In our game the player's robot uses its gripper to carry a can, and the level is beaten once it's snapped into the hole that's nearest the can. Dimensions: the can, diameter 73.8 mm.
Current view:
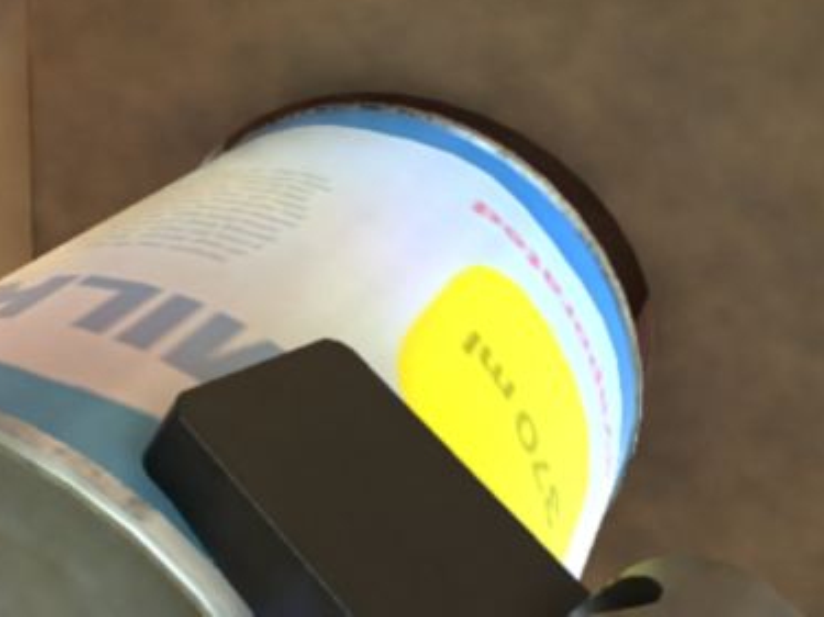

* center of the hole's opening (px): [396, 315]
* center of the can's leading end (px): [383, 348]
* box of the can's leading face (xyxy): [162, 103, 642, 588]
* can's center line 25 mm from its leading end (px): [317, 423]
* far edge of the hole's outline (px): [336, 490]
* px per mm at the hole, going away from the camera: 5.3
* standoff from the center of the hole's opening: 10.1 mm
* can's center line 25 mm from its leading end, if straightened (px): [342, 467]
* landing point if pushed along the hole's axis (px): [397, 308]
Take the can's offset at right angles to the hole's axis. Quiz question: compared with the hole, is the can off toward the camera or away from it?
Toward it
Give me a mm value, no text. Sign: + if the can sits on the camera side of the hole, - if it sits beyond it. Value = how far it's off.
1.3
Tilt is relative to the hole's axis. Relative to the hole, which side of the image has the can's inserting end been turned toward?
Right
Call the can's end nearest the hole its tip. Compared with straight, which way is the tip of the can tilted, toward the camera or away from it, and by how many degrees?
Away from the camera, 10°
